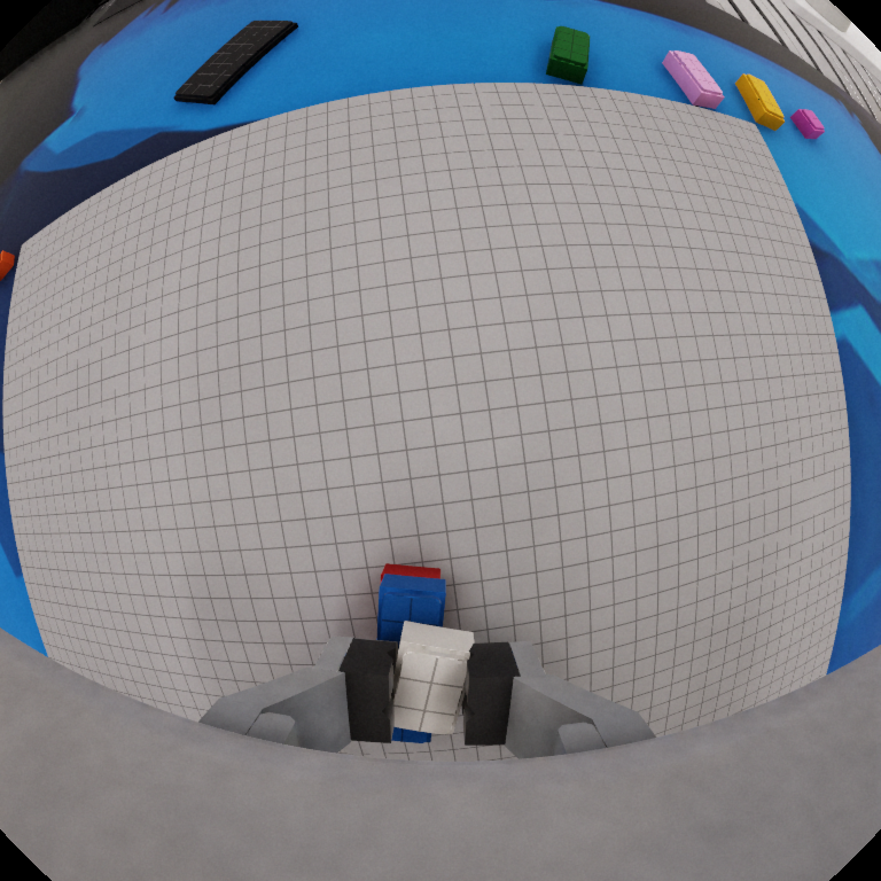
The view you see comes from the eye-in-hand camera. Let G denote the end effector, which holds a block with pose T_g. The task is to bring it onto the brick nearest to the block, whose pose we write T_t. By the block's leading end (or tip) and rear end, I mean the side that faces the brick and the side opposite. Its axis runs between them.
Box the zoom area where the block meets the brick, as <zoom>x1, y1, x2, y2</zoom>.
<zoom>290, 510, 590, 810</zoom>
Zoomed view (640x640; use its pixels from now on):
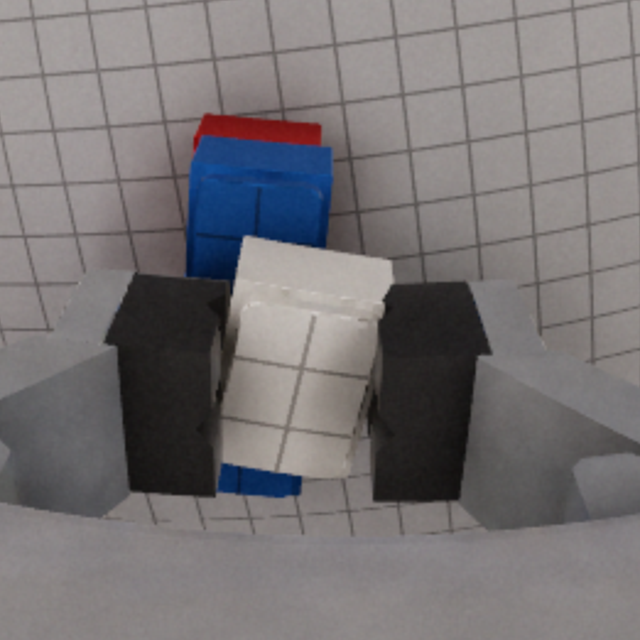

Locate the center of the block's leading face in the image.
(297, 338)

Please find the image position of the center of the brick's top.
(247, 358)

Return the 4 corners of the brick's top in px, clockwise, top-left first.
(195, 177), (324, 189), (293, 501), (183, 490)

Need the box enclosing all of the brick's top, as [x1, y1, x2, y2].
[183, 177, 324, 501]

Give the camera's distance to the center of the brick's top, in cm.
10.6 cm

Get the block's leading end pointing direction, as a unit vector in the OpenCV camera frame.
[0.00, -0.02, 1.00]

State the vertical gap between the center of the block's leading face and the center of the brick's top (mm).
3 mm

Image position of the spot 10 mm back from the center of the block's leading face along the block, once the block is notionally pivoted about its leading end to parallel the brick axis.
(294, 388)

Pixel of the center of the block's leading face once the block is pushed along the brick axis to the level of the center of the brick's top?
(298, 324)

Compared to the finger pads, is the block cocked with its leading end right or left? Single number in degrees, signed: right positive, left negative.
0.1

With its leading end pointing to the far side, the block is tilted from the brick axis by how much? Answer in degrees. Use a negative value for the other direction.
-1.3

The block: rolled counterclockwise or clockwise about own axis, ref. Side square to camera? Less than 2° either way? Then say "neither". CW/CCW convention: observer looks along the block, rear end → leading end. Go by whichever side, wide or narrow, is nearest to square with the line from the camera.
Clockwise

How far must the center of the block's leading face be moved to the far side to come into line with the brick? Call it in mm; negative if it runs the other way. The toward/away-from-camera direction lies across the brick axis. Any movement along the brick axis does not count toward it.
6

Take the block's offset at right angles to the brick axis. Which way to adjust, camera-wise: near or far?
Far.

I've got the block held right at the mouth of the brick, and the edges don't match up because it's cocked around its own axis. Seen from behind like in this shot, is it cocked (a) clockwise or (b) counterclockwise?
a

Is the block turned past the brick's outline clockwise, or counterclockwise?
clockwise
